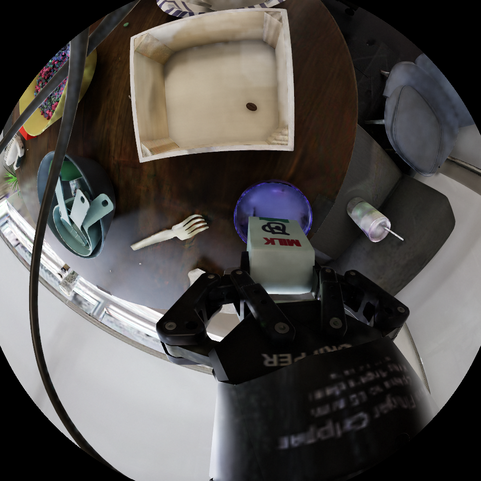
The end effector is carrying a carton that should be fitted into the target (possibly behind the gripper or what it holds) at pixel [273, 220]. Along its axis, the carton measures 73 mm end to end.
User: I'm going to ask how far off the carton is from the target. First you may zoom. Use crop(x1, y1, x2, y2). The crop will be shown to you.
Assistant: crop(170, 150, 370, 350)
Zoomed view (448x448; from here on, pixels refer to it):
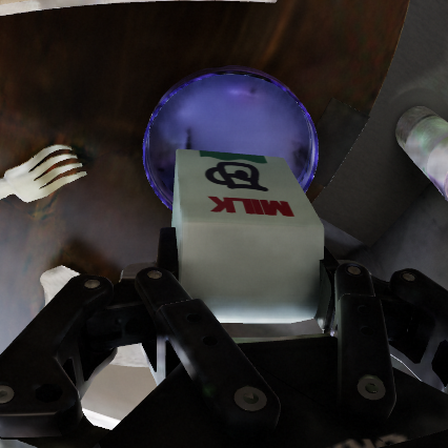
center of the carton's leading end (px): [225, 198]
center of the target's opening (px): [231, 159]
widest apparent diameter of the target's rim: 170 px
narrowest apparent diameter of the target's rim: 153 px
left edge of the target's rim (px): [145, 170]
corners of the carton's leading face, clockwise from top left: [176, 147], [286, 156], [266, 242], [168, 237]
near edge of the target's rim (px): [220, 74]
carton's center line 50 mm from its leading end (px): [239, 268]
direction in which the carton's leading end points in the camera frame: [0.03, -0.54, 0.84]
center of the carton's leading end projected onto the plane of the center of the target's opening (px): [222, 172]

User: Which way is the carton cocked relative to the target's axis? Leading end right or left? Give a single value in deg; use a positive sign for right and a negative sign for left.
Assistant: -4

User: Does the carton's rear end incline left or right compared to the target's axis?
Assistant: right

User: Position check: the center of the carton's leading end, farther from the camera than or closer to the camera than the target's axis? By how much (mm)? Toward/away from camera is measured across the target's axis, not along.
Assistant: farther, 7.3 mm

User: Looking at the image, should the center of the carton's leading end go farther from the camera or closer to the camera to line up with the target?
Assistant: closer

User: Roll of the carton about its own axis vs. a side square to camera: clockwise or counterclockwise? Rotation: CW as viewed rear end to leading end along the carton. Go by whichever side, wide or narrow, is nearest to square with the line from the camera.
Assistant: clockwise
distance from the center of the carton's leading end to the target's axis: 9.1 mm
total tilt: 4 degrees
